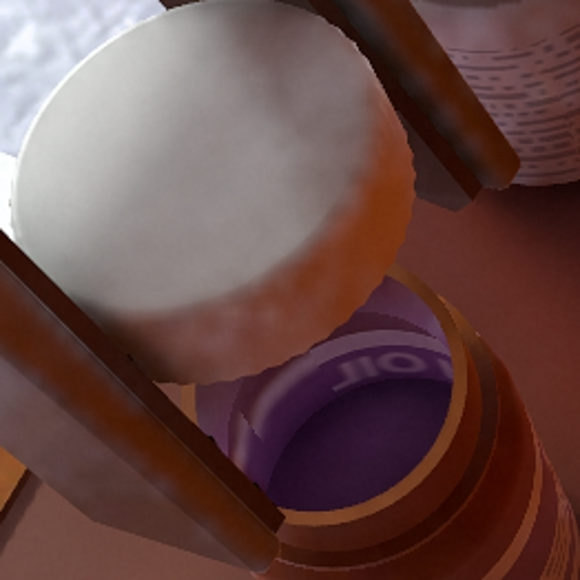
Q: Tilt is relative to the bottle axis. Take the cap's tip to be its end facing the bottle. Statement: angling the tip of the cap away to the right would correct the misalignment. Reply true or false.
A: false

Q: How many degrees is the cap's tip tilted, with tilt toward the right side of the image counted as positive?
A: 6.4°

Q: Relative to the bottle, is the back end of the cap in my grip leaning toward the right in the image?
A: No

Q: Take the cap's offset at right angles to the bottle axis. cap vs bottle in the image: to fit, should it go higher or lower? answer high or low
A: low

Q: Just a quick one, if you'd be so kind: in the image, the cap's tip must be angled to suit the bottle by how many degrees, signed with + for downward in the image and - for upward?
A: -10.8°

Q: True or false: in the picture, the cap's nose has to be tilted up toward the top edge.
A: True
